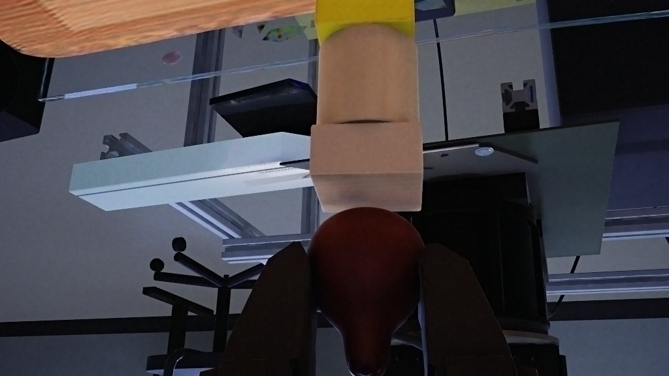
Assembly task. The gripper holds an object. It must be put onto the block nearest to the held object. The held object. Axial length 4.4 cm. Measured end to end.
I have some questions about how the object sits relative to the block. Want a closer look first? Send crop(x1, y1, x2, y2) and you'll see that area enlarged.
crop(200, 26, 550, 376)
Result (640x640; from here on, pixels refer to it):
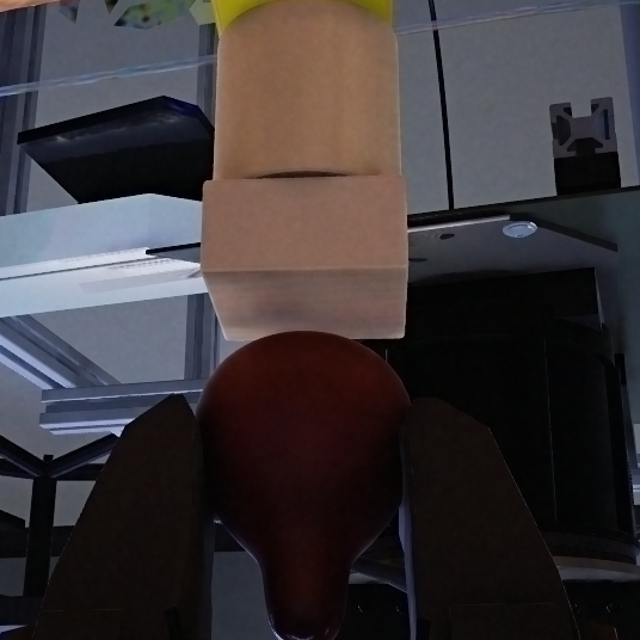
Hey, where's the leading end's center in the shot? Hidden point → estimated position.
(303, 375)
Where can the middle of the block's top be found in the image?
(308, 308)
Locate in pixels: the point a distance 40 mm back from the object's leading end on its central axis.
(305, 620)
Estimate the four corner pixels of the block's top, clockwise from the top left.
(197, 271), (409, 267), (405, 339), (223, 342)
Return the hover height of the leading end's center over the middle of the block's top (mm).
10 mm
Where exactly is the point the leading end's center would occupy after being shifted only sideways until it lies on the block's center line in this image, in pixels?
(308, 368)
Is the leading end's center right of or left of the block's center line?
Left
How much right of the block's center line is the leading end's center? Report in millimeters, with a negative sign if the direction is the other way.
-1
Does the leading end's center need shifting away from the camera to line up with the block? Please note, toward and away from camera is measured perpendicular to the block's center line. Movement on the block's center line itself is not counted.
No
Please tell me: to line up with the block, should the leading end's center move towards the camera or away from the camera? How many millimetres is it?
Towards, 3 mm
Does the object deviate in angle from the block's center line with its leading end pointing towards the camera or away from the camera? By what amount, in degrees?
Away, 21 deg
